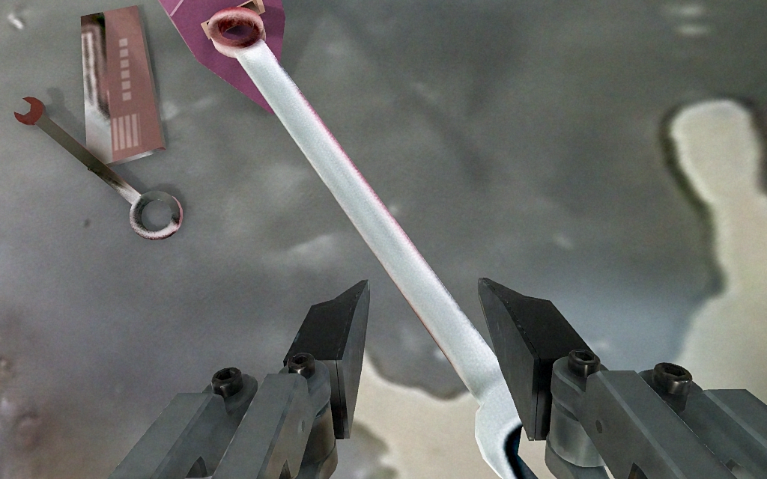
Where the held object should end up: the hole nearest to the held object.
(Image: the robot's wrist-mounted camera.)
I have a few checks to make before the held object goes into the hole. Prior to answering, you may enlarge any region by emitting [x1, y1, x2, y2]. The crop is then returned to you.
[130, 0, 360, 230]
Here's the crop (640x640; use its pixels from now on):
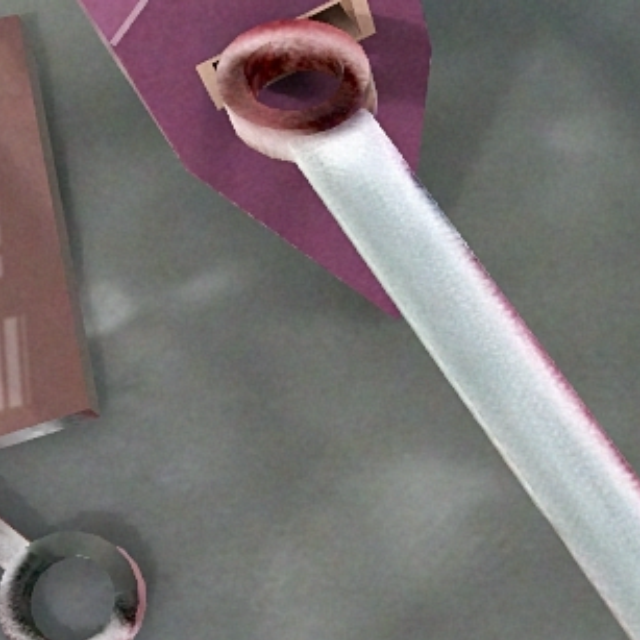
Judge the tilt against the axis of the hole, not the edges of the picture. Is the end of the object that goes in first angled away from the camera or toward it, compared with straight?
away
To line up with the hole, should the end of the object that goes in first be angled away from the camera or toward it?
toward
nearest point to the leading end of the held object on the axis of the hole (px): (294, 55)
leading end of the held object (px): (264, 42)
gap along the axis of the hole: 1.6 mm
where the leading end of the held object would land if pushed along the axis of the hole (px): (259, 35)
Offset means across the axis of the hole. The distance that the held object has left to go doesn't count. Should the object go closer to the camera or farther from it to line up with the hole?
Farther
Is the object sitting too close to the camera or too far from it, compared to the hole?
Too close
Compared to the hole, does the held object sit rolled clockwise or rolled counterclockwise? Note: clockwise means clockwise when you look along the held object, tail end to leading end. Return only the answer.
clockwise
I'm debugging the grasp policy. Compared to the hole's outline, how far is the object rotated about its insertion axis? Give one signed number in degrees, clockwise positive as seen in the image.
5°
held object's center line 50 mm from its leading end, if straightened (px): (425, 277)
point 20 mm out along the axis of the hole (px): (350, 137)
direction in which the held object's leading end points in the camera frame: [-0.57, -0.79, 0.24]
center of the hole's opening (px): (289, 48)
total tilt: 6 deg
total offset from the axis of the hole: 6.2 mm
